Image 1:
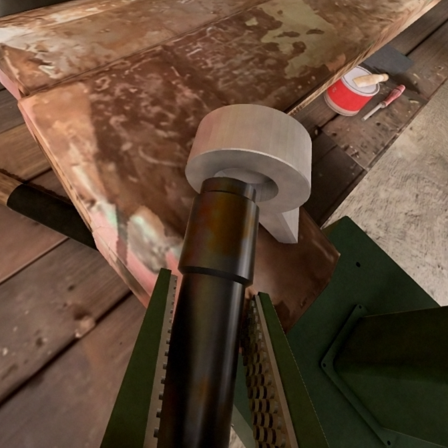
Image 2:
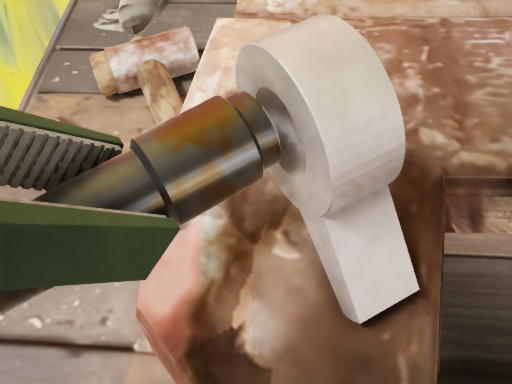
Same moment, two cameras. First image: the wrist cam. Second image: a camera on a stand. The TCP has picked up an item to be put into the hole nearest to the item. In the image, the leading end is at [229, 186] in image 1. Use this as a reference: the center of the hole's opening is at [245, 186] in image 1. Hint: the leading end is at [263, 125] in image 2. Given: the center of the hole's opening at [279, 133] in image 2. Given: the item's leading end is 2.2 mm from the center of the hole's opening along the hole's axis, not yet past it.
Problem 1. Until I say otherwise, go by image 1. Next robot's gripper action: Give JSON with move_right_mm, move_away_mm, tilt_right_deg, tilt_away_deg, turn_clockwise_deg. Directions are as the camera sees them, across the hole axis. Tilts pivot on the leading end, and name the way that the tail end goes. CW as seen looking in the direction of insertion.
{"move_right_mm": 8.1, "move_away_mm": 0.4, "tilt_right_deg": -2, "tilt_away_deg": -3, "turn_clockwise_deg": 0}
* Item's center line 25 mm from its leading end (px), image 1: [221, 234]
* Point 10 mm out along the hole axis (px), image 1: [242, 203]
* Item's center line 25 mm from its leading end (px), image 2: [203, 157]
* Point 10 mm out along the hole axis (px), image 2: [254, 144]
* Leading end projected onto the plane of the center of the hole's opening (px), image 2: [268, 122]
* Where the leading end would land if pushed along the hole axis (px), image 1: [229, 182]
